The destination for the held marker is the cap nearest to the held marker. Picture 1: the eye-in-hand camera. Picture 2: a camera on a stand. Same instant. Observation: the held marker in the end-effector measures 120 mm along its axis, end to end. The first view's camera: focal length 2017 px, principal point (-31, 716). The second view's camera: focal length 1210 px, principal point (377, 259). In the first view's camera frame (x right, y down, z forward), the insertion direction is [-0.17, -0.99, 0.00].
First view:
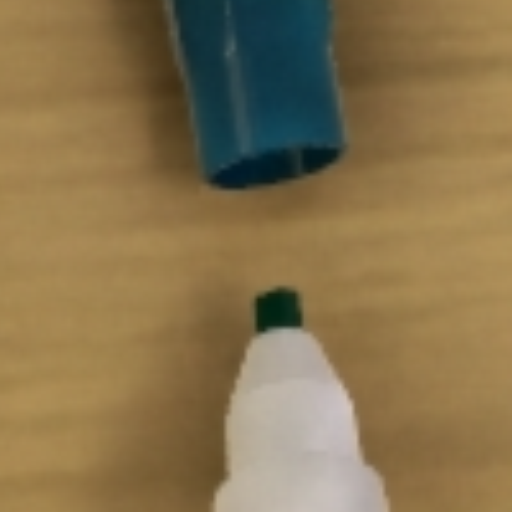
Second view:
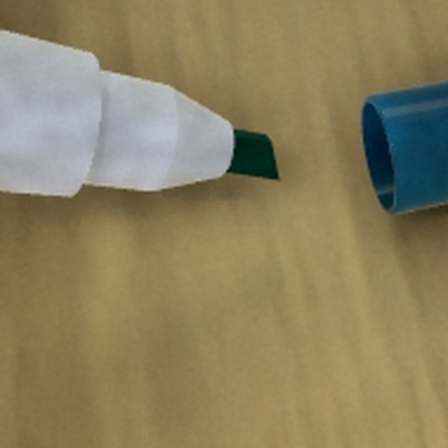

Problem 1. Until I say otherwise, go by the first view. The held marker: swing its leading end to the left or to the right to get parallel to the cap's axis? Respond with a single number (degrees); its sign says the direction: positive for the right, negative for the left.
-3
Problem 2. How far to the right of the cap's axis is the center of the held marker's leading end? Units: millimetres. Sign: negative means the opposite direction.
-1.6
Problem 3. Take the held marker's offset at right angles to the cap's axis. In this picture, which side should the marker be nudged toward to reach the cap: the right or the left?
It should be nudged toward the right.
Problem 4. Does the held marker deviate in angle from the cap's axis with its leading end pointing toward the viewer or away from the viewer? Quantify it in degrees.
away, 26°
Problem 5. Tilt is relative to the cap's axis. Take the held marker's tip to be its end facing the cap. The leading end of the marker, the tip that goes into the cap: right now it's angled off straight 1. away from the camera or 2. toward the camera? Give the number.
1
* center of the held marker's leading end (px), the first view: (279, 287)
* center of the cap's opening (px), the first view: (275, 167)
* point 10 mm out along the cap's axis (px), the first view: (292, 266)
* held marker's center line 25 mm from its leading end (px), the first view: (302, 505)
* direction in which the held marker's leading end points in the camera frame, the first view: [-0.02, -0.91, 0.42]
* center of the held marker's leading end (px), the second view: (279, 166)
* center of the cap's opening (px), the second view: (378, 156)
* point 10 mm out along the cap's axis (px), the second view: (297, 172)
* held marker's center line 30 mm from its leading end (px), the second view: (25, 124)
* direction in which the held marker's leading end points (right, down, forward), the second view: [0.86, 0.11, 0.50]
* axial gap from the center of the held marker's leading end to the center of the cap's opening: 11.7 mm
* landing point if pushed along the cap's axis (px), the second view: (374, 147)
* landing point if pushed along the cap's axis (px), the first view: (259, 171)
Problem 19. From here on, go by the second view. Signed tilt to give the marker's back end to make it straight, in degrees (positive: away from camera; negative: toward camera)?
+18°
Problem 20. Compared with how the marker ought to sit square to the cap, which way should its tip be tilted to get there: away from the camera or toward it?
Toward it
